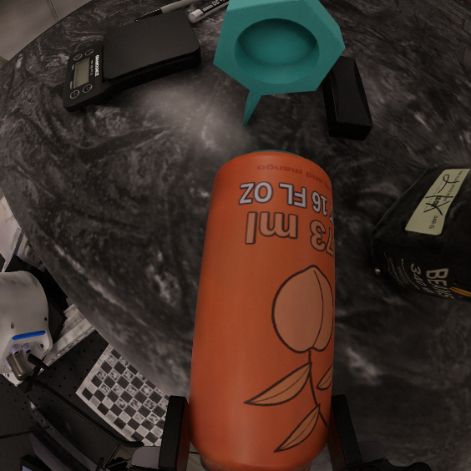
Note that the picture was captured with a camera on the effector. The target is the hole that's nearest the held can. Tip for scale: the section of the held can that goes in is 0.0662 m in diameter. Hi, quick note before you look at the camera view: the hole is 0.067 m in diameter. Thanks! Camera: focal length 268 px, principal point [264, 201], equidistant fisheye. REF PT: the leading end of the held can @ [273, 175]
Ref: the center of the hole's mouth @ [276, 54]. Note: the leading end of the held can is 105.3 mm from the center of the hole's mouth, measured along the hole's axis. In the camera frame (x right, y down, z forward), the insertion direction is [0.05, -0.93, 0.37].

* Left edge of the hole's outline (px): [234, 53]
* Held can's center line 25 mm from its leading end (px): [271, 214]
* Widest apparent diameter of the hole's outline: 85 px
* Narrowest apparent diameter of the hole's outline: 65 px
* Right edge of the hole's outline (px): [319, 56]
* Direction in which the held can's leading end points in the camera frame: [0.06, -0.90, 0.43]
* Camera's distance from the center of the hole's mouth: 22.1 cm
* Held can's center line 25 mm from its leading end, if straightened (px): [271, 215]
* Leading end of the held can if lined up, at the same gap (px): [271, 169]
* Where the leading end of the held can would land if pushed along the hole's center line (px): [277, 59]

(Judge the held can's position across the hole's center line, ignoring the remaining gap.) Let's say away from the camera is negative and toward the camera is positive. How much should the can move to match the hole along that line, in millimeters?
+6 mm

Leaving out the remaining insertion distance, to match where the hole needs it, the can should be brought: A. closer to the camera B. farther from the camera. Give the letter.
A

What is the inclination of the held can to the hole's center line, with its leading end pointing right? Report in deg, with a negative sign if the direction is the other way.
0

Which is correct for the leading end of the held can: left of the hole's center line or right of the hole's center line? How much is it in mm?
Right, 1 mm

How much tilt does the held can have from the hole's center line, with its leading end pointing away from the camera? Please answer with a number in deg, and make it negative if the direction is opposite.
4

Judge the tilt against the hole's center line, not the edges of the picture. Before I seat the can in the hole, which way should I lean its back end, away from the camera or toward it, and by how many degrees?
Away from the camera, by 4 degrees.
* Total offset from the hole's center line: 6 mm
